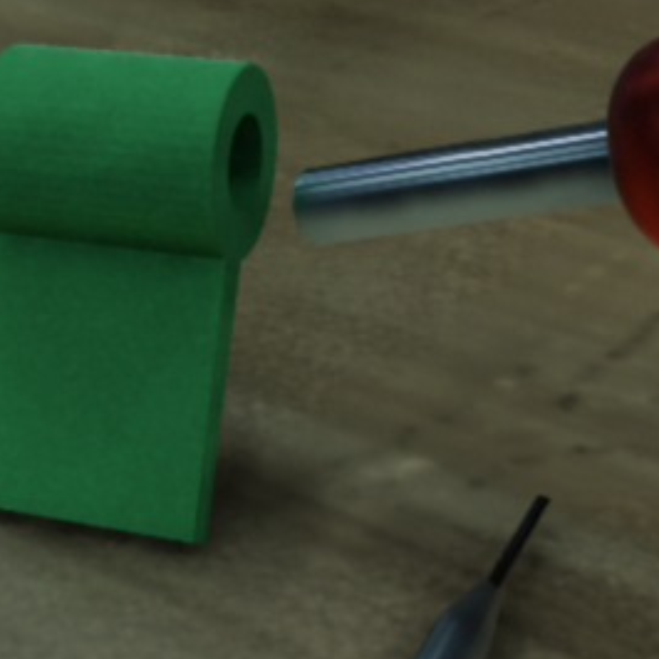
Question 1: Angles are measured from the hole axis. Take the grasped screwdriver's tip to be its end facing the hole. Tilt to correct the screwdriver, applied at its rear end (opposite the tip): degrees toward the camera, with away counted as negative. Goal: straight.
-15.9°
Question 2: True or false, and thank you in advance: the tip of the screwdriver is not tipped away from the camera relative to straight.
False
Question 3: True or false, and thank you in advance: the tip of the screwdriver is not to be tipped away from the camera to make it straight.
True
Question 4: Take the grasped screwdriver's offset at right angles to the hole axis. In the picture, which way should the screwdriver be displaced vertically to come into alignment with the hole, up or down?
Up
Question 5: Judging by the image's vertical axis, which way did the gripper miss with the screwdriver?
Down
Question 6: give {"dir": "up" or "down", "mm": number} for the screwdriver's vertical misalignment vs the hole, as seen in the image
{"dir": "down", "mm": 5.2}
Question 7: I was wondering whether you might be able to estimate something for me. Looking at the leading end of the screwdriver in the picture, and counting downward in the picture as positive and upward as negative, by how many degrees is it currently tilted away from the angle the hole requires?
+12.7°
